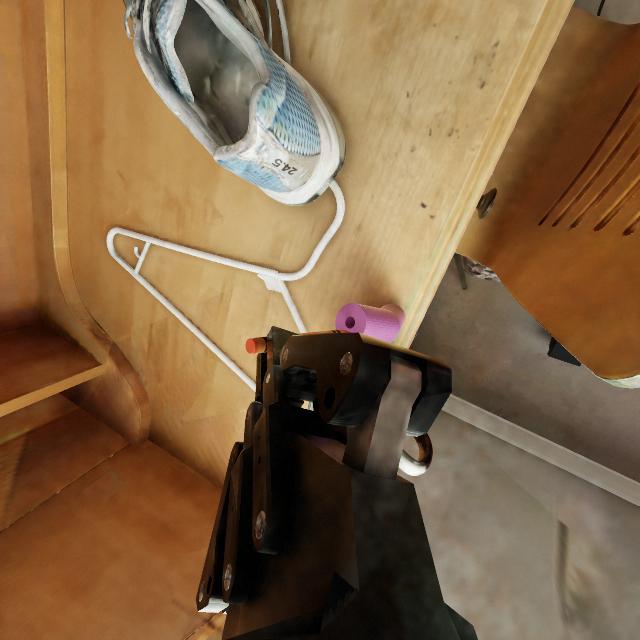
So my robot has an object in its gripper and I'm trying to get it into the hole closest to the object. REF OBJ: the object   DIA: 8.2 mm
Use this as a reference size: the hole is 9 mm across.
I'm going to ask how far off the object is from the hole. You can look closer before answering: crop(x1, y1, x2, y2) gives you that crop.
crop(300, 280, 400, 380)
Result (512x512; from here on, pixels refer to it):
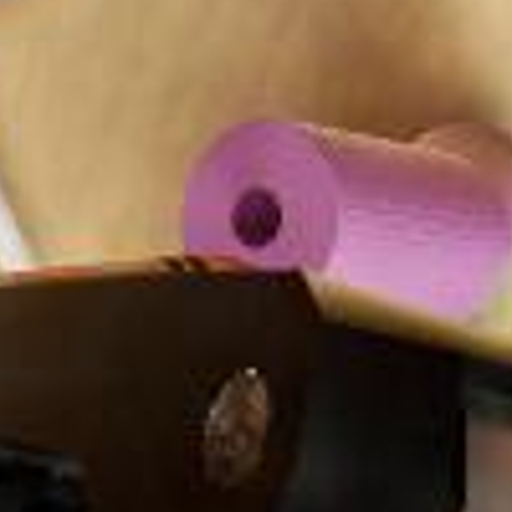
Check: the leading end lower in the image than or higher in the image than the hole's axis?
lower
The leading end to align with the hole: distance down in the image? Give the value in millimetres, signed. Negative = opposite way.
-8
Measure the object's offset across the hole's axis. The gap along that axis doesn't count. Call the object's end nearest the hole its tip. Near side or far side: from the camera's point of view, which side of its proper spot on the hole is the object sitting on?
Near side
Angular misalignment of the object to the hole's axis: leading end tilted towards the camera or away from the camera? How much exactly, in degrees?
Hard to tell from this view: probably between 8 degrees towards and 26 degrees away. A closer look or another angle would help.
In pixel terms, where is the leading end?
(258, 277)
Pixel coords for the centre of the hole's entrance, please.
(256, 218)
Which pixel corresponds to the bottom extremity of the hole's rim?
(253, 249)
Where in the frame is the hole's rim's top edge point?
(259, 186)
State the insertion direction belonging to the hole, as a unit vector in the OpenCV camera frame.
[0.68, 0.08, 0.73]
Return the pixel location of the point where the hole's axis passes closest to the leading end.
(240, 216)
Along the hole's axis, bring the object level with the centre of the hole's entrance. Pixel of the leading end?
(273, 278)
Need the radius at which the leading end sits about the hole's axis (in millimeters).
9
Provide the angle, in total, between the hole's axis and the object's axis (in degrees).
7
